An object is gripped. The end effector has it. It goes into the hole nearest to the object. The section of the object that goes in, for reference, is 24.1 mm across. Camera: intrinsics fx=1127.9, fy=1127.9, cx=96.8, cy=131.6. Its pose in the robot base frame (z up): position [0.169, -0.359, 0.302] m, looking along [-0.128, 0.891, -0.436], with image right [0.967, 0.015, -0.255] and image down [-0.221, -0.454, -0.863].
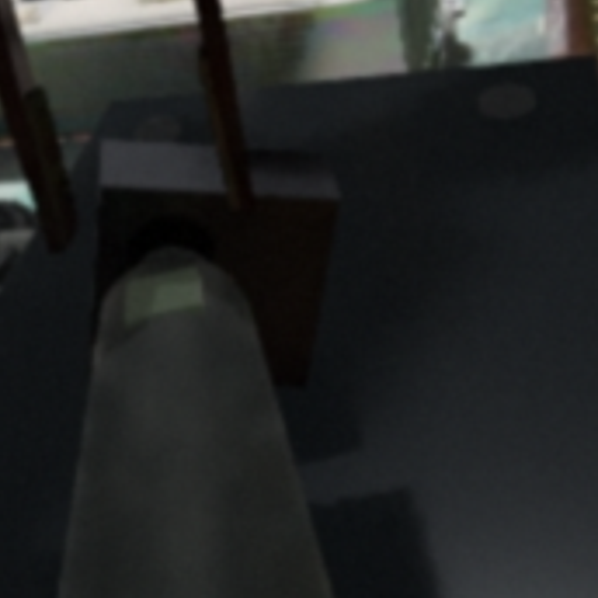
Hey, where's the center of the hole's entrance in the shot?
[170, 253]
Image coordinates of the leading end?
[173, 286]
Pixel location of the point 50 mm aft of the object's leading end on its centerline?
[177, 360]
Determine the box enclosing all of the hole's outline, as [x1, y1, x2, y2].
[126, 215, 214, 289]
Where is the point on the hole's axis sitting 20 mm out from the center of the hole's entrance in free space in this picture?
[174, 294]
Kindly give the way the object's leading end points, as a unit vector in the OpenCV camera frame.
[0.04, -0.20, 0.98]
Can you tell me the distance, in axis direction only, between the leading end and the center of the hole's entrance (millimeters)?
19.0 mm
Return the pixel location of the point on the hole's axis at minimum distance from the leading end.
[173, 291]
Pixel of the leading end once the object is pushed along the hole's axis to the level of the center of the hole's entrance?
[169, 247]
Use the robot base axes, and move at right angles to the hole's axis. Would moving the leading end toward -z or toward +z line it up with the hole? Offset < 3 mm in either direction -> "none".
none
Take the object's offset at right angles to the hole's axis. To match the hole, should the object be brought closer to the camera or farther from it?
Farther
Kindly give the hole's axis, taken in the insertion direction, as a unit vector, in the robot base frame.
[0.00, 1.00, 0.00]
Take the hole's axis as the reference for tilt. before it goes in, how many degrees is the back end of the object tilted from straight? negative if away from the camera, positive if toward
+15°
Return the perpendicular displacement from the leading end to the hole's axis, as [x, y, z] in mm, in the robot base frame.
[-0.2, 0.0, -1.9]
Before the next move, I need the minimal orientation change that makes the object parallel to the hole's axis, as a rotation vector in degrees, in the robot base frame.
[15, 0, -2]
